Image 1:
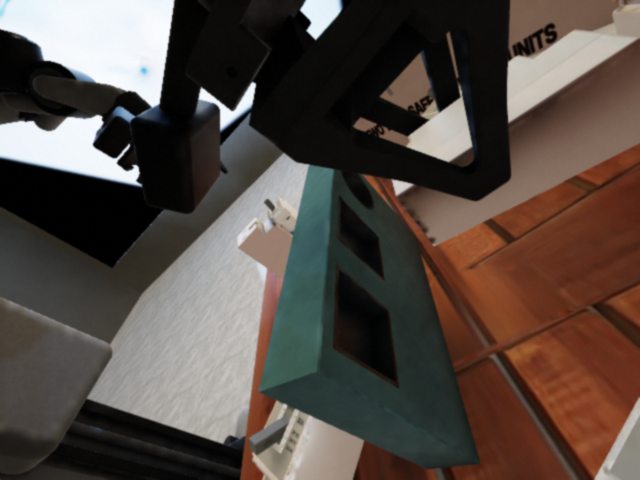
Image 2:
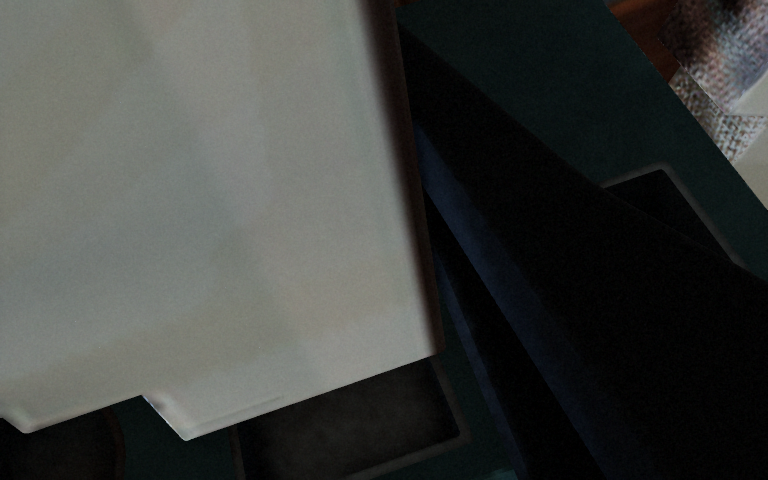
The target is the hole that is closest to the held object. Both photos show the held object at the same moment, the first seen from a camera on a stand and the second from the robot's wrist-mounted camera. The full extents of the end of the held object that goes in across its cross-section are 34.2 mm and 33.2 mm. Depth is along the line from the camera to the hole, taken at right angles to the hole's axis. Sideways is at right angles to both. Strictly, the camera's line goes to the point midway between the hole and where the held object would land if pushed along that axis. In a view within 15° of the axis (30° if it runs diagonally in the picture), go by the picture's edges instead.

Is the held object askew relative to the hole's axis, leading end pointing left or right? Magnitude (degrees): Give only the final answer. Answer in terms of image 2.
0°

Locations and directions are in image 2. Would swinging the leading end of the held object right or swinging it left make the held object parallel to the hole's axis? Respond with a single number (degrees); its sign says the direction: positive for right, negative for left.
0

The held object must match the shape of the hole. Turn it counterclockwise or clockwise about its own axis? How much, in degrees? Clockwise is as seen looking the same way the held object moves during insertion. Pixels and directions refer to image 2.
0°

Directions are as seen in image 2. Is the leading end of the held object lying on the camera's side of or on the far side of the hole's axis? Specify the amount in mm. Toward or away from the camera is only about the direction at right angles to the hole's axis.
Camera's side, 2 mm

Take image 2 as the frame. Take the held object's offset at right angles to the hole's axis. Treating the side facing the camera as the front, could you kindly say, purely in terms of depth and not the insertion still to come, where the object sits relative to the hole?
In front of it
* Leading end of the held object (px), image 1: (409, 204)
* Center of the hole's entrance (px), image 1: (361, 237)
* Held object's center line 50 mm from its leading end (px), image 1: (520, 138)
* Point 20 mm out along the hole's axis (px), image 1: (393, 218)
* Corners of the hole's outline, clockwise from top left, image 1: (340, 198), (377, 236), (382, 278), (339, 238)
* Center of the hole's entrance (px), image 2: (328, 374)
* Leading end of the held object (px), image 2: (287, 288)
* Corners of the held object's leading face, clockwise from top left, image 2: (153, 231), (370, 161), (447, 356), (186, 445)
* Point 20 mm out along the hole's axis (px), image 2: (301, 315)
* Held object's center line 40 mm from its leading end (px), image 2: (185, 63)
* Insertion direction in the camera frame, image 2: [0.14, 0.57, 0.81]
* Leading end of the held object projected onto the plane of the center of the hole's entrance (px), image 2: (331, 384)
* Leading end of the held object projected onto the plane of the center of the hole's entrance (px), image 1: (358, 235)
